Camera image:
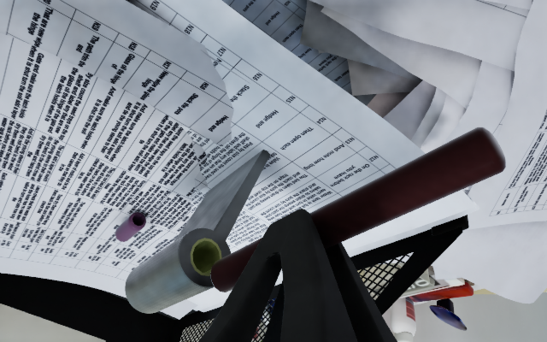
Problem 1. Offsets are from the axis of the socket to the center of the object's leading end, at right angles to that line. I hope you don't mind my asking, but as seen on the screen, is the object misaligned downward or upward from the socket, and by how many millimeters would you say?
Downward, 9 mm

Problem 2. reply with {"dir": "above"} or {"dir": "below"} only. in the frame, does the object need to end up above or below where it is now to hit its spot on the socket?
{"dir": "above"}

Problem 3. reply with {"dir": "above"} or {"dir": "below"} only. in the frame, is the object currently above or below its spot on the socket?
{"dir": "below"}

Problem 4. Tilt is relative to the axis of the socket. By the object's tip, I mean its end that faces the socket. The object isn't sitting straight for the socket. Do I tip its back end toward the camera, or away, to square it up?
Toward

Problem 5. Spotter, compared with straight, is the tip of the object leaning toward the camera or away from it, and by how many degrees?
Toward the camera, 9.3°

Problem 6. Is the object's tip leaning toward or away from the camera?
It's leaning toward the camera.

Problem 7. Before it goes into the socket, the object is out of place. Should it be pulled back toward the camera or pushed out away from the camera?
Pushed out

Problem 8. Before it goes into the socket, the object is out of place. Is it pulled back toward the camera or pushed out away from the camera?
Pulled back
